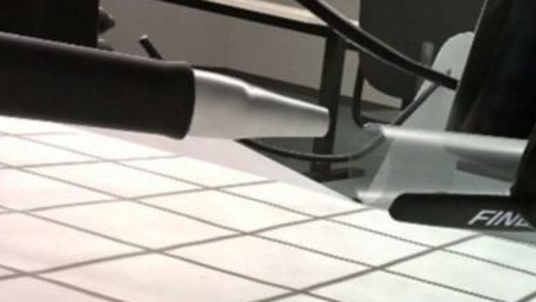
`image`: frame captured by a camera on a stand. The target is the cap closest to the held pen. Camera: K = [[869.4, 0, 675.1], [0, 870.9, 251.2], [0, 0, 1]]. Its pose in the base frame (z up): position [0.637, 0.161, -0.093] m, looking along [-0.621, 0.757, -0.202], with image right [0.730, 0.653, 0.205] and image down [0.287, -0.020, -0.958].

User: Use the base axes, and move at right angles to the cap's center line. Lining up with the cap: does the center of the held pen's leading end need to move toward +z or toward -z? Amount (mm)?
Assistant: 3.4 mm -z

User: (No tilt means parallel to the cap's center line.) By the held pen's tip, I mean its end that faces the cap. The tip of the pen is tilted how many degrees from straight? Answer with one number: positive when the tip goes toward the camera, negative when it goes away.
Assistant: +10.0°

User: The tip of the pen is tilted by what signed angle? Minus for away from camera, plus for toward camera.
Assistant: +10.0°

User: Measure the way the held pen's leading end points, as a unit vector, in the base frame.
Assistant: [0.18, 0.98, -0.02]

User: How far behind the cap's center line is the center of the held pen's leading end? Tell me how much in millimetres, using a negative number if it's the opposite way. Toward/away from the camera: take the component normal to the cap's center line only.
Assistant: +6.6

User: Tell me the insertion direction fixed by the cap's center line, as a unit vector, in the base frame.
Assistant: [0.00, 1.00, -0.01]

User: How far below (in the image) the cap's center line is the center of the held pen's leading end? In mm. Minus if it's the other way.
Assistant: -4.6

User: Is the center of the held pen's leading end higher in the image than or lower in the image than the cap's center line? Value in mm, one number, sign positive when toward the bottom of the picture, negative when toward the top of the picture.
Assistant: -4.6
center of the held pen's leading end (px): (326, 122)
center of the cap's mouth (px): (369, 164)
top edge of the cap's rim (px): (371, 126)
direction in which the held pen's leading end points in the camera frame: [0.77, 0.05, 0.64]
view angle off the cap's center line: 60.1°
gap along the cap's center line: 2.2 mm
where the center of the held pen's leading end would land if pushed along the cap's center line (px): (343, 124)
